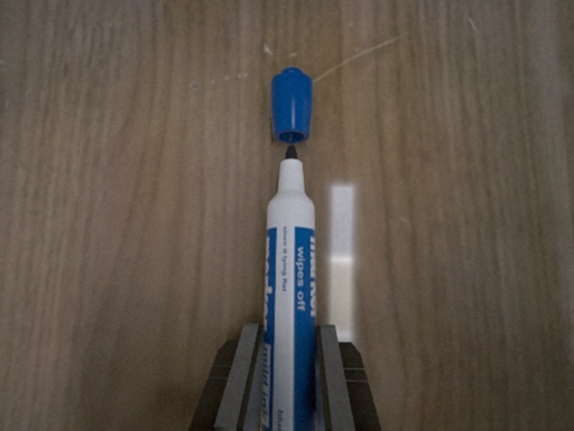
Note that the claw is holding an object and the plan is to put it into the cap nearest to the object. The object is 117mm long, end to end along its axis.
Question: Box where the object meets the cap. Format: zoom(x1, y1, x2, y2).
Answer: zoom(240, 100, 360, 220)
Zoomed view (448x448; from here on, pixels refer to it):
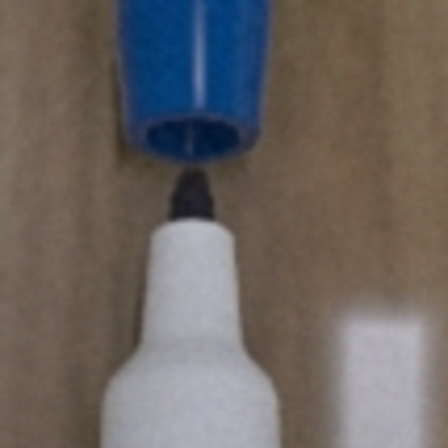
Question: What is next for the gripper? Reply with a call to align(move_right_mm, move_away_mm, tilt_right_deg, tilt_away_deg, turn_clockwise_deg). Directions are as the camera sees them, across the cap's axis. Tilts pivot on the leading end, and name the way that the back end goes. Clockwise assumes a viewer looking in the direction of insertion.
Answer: align(0.5, 1.8, 0, 7, 0)
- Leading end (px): (187, 165)
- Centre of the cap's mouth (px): (192, 139)
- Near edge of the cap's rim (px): (192, 119)
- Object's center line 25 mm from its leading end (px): (185, 384)
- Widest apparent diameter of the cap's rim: 95 px
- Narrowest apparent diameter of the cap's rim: 37 px
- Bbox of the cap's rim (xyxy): [145, 120, 240, 156]
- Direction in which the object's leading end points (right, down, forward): [0.01, -0.97, 0.24]
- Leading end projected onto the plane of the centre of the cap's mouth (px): (188, 132)
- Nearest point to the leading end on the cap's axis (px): (192, 171)
